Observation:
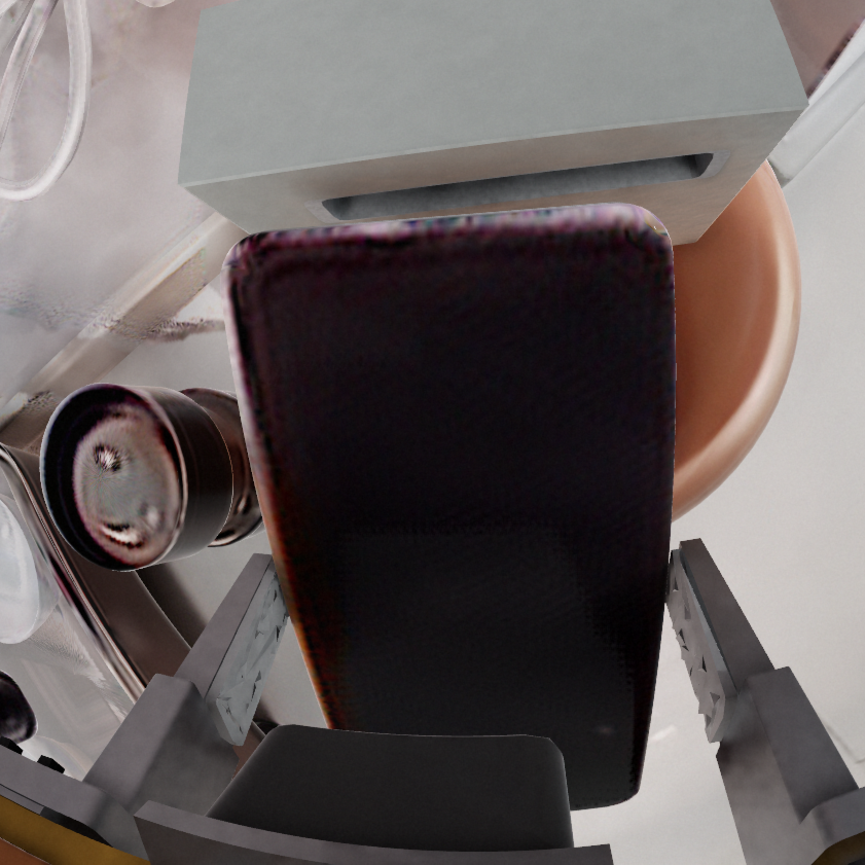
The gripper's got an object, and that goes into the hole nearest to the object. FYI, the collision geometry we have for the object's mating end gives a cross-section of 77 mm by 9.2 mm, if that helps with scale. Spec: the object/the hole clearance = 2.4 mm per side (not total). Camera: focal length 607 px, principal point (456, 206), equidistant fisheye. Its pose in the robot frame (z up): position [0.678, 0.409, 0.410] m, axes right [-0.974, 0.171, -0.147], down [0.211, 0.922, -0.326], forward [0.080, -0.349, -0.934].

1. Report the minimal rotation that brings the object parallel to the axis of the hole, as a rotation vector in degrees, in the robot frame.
[23, -2, 3]

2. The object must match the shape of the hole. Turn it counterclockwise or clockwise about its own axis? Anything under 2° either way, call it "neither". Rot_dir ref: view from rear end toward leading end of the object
Counterclockwise

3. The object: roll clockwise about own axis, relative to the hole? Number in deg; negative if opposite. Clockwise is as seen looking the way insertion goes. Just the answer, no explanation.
3

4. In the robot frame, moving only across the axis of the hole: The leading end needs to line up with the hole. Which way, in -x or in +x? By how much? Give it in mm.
14.1 mm -x

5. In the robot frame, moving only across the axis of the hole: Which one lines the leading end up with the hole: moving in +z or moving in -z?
-z

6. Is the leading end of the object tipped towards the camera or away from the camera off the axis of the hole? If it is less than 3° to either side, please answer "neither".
Towards

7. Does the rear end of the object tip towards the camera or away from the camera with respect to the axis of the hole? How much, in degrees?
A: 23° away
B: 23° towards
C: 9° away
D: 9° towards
A

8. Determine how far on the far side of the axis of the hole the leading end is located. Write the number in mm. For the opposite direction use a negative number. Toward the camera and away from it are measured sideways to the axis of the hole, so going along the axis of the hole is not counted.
-23.2

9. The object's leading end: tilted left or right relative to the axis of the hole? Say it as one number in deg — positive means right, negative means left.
1

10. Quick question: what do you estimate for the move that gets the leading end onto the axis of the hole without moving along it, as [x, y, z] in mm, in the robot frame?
[-14.1, 1.3, -24.3]
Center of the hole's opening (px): (519, 187)
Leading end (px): (434, 216)
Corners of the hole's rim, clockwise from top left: (317, 200), (717, 151), (700, 177), (338, 221)
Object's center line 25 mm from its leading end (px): (448, 362)
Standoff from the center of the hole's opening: 12.3 mm
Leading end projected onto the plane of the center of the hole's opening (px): (429, 148)
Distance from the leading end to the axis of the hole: 28.1 mm
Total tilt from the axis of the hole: 23°
